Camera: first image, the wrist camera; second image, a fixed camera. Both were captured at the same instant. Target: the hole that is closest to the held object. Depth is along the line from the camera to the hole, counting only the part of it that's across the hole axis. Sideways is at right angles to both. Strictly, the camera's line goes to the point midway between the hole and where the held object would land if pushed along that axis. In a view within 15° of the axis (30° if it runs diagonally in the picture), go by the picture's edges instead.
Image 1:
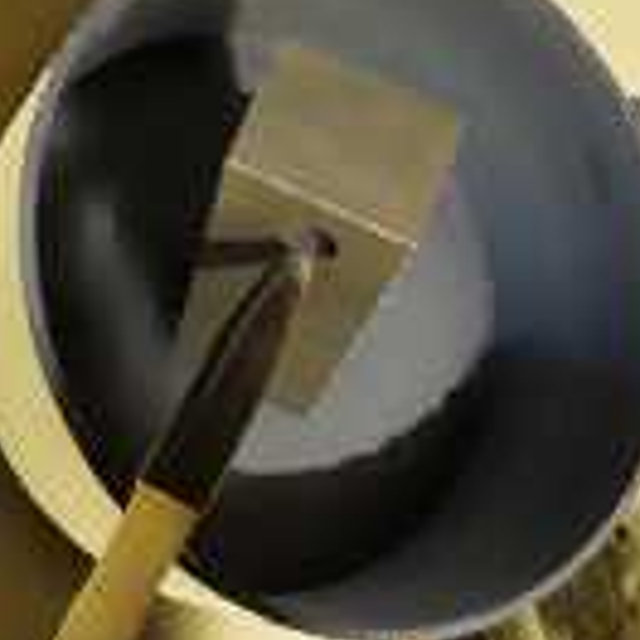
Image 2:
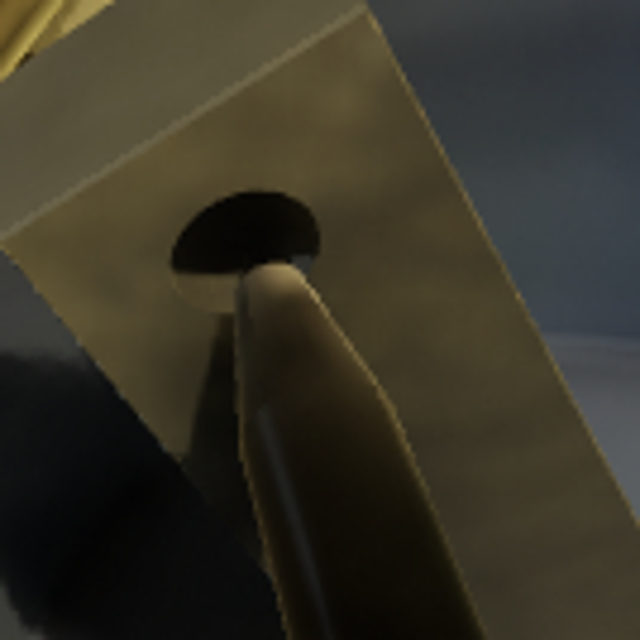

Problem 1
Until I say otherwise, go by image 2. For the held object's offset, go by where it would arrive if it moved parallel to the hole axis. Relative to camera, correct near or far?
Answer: Near

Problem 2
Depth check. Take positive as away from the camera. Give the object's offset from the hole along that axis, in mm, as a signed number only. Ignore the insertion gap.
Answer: +1.7

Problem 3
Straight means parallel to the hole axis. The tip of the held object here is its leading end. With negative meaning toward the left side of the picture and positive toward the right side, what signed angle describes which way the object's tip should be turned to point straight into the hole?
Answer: -2°

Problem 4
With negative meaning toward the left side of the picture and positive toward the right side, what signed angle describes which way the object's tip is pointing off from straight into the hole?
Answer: +2°

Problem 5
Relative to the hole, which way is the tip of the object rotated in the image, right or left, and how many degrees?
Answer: Right, 2 degrees

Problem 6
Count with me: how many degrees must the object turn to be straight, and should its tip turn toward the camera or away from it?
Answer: 7 degrees, away from the camera.
